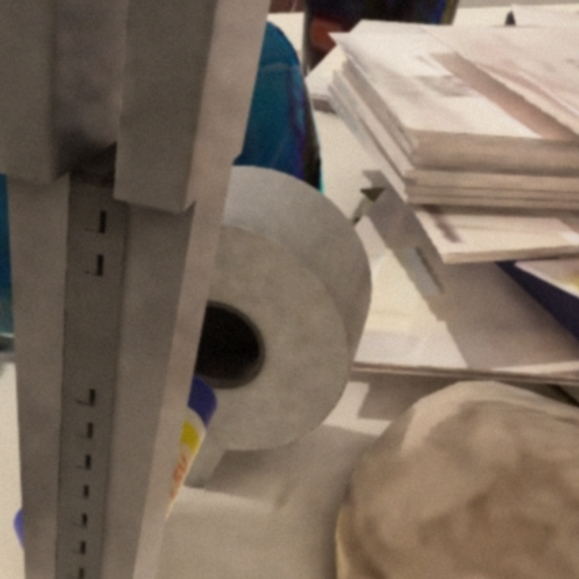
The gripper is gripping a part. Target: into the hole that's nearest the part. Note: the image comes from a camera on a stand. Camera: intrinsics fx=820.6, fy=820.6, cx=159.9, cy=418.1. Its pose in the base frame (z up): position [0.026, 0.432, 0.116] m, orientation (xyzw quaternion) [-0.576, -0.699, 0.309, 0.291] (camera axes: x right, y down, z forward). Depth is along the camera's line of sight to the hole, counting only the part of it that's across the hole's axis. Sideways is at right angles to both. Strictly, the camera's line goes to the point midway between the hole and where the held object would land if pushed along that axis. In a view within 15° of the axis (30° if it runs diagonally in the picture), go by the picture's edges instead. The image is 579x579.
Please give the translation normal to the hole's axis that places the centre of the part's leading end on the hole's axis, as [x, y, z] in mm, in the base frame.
[0.1, 0.5, 1.9]
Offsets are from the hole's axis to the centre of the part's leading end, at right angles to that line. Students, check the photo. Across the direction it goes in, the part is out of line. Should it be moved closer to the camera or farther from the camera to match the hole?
Closer
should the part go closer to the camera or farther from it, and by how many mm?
closer to the camera, 2.0 mm
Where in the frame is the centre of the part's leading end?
(192,389)
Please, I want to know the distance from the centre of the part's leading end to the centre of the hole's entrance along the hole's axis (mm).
10.9
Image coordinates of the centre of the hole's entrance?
(214,346)
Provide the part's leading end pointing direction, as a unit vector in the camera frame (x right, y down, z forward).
[0.35, -0.66, 0.67]
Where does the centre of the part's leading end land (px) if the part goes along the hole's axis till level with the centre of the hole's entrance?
(211,354)
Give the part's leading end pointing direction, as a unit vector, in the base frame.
[-0.98, 0.18, 0.10]
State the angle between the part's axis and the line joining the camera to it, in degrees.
45
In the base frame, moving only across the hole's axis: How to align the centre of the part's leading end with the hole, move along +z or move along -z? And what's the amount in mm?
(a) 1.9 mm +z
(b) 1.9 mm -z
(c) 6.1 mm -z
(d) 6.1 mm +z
a
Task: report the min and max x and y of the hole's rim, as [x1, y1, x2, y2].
[171, 306, 258, 384]
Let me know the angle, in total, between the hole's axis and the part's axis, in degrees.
6
